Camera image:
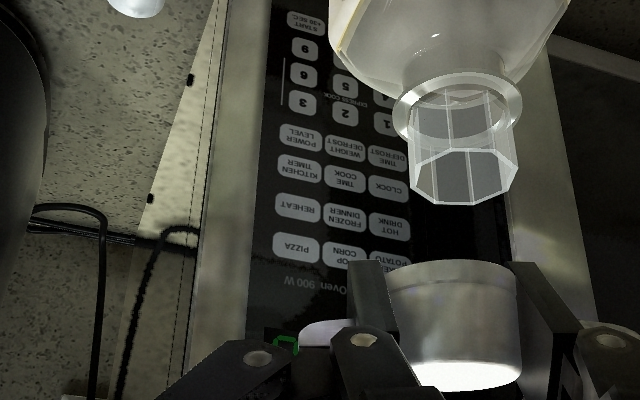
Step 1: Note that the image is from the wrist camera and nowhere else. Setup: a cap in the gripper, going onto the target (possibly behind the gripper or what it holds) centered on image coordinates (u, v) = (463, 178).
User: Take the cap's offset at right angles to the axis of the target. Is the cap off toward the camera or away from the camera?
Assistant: away from the camera
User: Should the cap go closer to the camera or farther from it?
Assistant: Closer
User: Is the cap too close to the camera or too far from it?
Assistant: Too far
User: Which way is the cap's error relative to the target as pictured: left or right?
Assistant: Left
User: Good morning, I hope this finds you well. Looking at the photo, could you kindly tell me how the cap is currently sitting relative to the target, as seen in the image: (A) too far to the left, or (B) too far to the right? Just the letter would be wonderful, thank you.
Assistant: A
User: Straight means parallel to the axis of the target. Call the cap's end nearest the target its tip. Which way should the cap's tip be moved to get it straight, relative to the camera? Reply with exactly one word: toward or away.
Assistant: away
